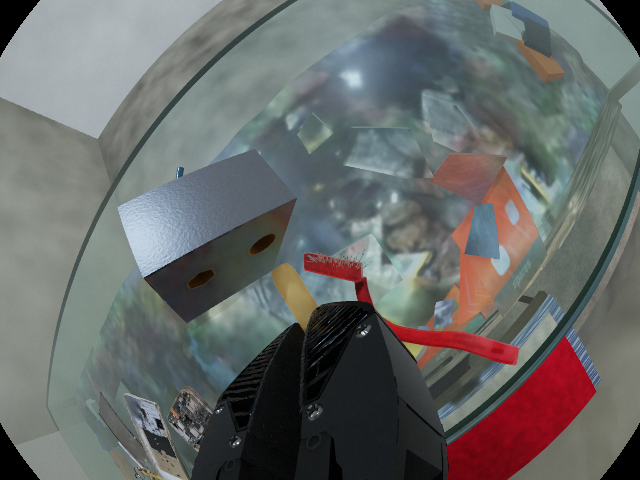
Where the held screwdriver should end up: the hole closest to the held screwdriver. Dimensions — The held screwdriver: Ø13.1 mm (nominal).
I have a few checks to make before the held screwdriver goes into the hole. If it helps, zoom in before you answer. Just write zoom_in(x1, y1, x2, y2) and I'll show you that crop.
zoom_in(200, 220, 330, 350)
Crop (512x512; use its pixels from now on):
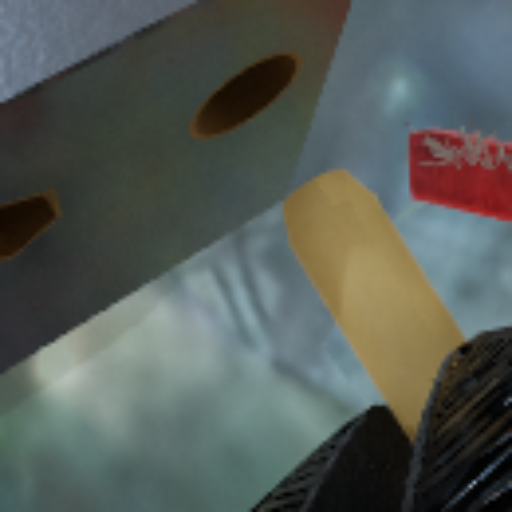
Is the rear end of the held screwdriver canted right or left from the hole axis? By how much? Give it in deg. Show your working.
Leading end at (314, 191)
20 mm back along its center line: (392, 317)
If it were straight, that would be at (406, 310)
The difference has a component of 14.9 px left
At about 7.69 px/mm, that's 14.9 / 7.69 = 1.9 mm
Its rear end leans asin(1.9 / 20) = 5° that way, so its leading end points right
Answer: 5 degrees left
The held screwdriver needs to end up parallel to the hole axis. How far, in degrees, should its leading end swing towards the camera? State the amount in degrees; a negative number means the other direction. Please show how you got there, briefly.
If it were straight, the held screwdriver would be seen about 77° from end-on
It's seen about 72° from end-on
Its rear end leans 77 - 72 = 5° towards the camera, so its leading end points away from the camera
Answer: 5
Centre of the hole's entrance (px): (246, 96)
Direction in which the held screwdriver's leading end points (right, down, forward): [-0.54, -0.78, 0.32]
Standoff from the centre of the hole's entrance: 16.7 mm
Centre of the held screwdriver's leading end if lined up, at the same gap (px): (316, 190)
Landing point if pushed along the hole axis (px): (244, 96)
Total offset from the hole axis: 0.3 mm
